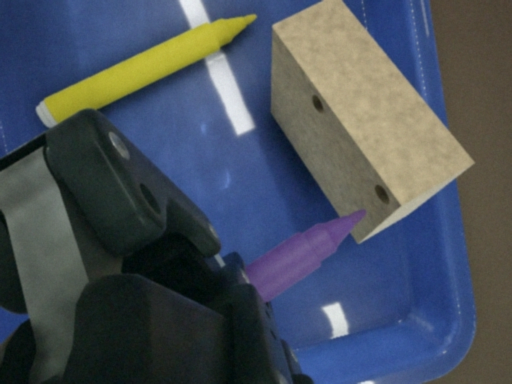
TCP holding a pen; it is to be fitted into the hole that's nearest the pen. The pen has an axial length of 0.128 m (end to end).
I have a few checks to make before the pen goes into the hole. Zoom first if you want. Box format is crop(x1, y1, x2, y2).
crop(290, 150, 410, 270)
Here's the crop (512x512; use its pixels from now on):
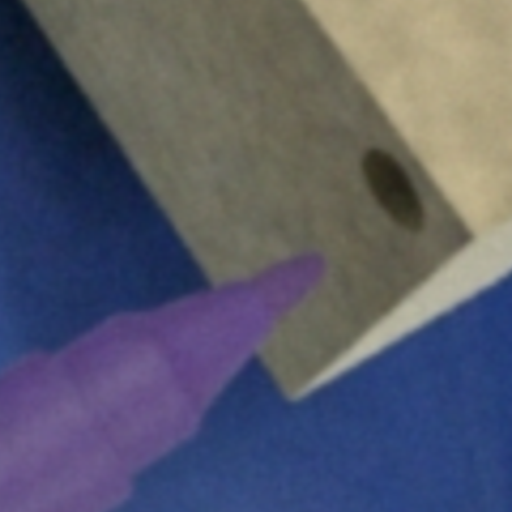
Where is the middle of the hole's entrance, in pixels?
(392, 190)
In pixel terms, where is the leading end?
(324, 257)
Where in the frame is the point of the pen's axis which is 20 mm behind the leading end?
(149, 373)
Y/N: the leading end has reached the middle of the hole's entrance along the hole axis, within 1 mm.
No
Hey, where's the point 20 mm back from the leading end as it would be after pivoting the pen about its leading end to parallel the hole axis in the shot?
(142, 362)
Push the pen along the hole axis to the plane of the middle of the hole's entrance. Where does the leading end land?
(373, 229)
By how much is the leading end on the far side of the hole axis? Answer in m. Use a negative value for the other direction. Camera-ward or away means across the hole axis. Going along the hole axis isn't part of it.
+0.0087
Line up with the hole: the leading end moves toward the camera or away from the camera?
Toward
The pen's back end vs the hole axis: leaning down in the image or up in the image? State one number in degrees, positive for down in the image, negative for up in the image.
+3
